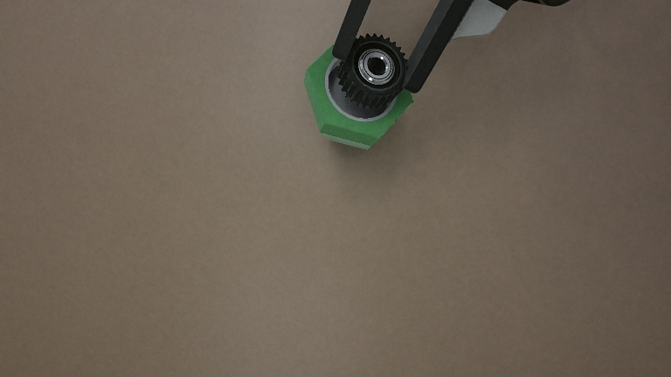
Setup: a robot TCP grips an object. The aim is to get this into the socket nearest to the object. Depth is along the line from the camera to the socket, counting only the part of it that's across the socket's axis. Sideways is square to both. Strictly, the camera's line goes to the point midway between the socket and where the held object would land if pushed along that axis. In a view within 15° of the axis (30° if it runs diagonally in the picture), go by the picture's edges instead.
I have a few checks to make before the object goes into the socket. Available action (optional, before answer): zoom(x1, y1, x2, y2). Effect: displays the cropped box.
zoom(300, 40, 430, 170)
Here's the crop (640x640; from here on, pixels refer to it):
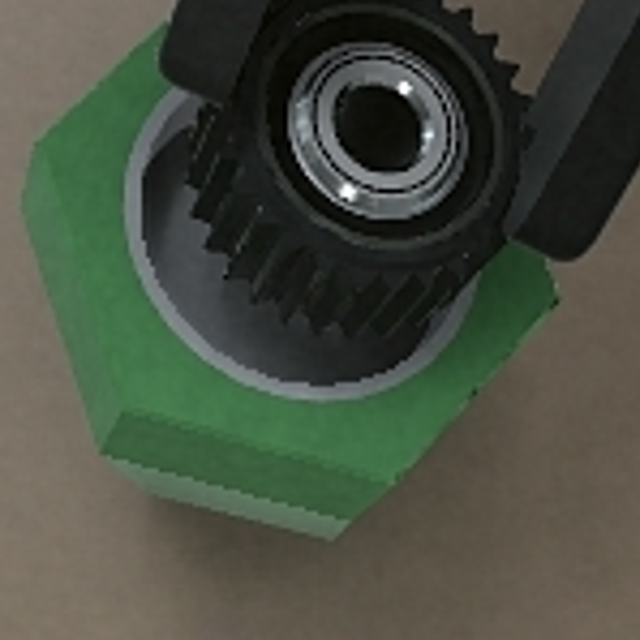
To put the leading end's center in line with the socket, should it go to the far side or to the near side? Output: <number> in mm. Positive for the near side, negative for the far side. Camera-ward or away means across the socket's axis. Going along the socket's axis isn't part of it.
2.7
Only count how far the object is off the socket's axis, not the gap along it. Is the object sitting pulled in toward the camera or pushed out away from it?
Pushed out away from the camera, 2.7 mm.
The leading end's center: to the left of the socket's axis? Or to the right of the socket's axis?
right
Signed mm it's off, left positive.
-0.9 mm
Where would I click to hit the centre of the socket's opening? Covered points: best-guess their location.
[307, 220]
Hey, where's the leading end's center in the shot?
[337, 192]
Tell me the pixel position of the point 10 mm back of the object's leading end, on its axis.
[374, 136]
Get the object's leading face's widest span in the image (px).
319
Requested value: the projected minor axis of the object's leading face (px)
281
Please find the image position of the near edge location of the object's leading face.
[258, 314]
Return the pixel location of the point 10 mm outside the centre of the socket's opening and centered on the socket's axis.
[341, 167]
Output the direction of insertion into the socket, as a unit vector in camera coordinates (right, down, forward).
[-0.21, 0.13, 0.97]
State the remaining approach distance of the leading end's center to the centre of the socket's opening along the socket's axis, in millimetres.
2.2 mm
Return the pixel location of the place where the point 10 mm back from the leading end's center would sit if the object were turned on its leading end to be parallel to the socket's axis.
[374, 136]
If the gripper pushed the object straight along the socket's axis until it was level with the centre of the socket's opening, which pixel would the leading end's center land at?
[329, 204]
